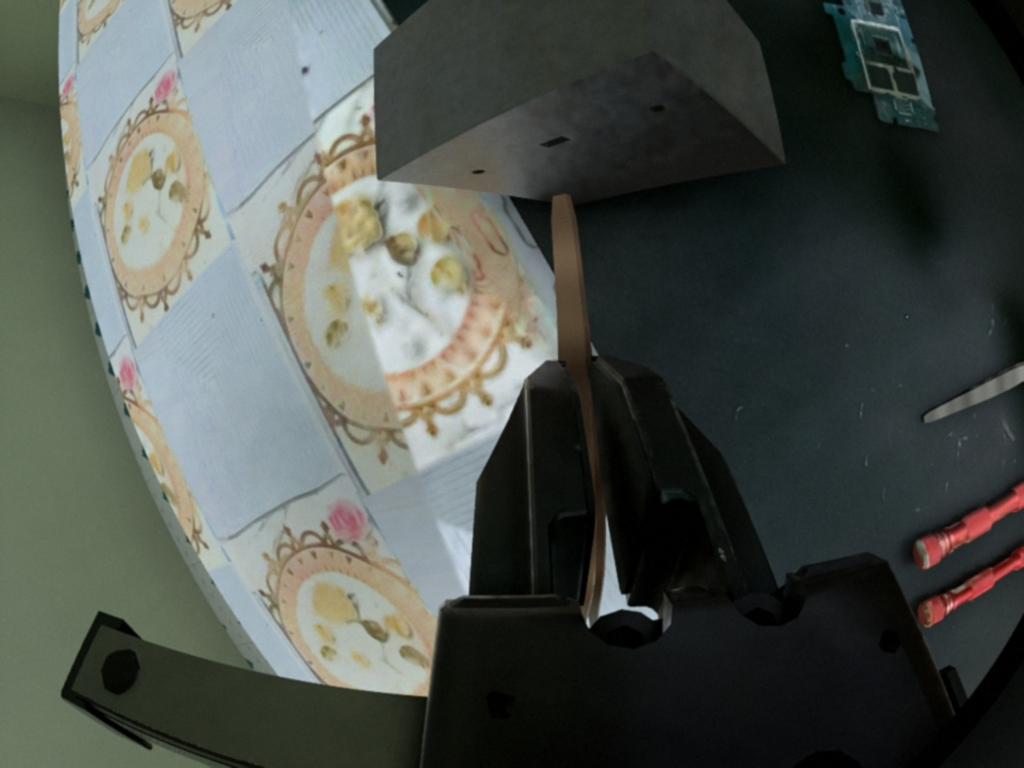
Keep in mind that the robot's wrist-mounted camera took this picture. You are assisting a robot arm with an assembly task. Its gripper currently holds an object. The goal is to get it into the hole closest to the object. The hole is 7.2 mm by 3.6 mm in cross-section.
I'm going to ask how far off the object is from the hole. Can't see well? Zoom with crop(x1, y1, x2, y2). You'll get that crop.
crop(450, 110, 680, 340)
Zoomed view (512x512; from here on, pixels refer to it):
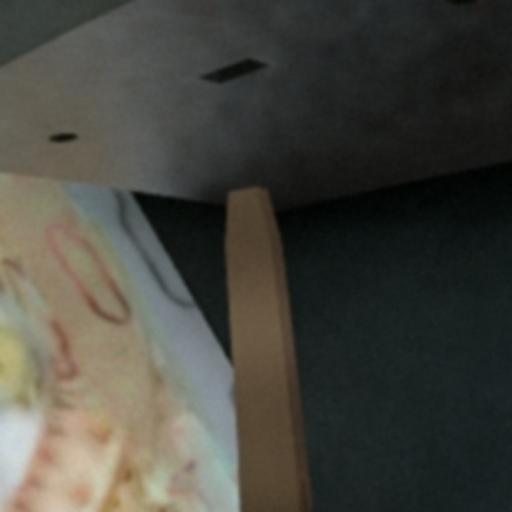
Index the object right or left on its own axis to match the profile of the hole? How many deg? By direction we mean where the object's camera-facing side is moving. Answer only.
10° left
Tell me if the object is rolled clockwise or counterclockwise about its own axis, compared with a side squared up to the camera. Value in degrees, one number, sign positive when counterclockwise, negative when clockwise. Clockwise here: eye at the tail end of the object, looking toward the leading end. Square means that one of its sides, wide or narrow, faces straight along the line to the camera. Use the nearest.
28
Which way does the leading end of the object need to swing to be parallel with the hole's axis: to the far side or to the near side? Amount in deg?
1° to the far side
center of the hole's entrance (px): [234, 71]
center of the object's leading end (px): [248, 191]
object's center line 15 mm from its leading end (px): [261, 333]
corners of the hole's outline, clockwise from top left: [196, 77], [249, 58], [271, 65], [219, 83]
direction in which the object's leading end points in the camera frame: [-0.09, -0.98, -0.17]
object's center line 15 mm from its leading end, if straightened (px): [261, 333]
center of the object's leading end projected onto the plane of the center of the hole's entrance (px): [235, 74]
